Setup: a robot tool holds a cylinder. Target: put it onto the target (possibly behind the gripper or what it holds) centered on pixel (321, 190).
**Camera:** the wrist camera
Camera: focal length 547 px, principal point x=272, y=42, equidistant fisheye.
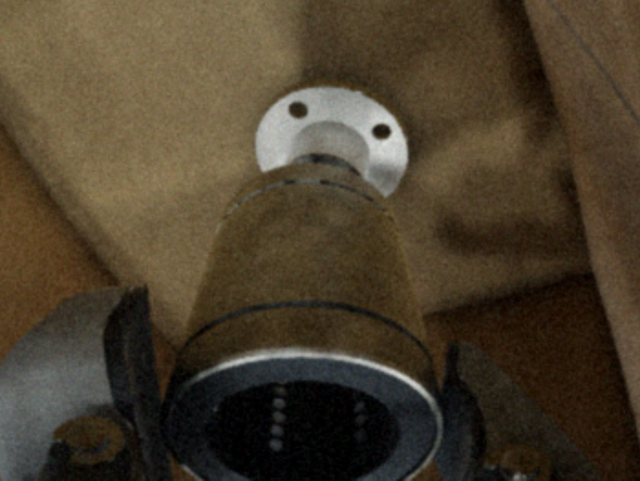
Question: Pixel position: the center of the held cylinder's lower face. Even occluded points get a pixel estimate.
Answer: x=307, y=243
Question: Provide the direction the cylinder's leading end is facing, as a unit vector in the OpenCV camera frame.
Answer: [0.07, -0.21, 0.98]
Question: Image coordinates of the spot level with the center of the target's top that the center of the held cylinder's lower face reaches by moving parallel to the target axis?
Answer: x=322, y=186
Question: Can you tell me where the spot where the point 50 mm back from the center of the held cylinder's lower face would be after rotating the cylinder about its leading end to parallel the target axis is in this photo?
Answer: x=267, y=392
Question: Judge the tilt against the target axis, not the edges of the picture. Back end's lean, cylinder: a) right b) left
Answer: a
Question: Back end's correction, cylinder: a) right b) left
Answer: b
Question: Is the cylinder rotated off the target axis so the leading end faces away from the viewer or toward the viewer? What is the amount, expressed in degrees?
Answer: away, 12°
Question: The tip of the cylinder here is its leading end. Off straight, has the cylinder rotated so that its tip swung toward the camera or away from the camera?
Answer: Away from the camera
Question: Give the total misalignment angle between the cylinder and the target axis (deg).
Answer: 14°
